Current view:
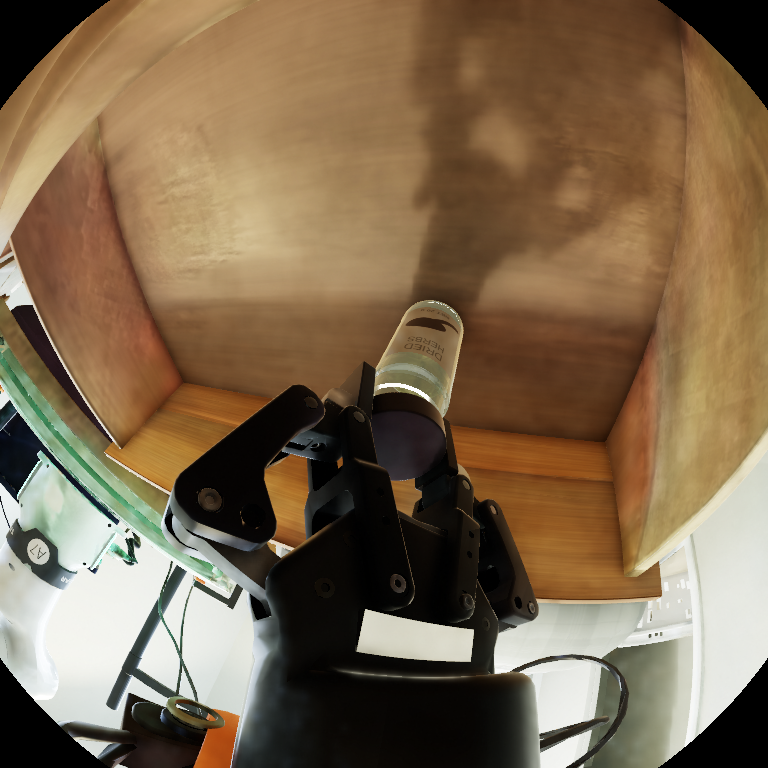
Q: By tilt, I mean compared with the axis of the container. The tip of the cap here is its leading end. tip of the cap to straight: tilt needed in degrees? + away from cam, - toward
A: -9°
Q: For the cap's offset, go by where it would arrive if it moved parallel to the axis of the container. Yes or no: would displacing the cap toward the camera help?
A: Yes
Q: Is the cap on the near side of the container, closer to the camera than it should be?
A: No
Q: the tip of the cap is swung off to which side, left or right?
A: left
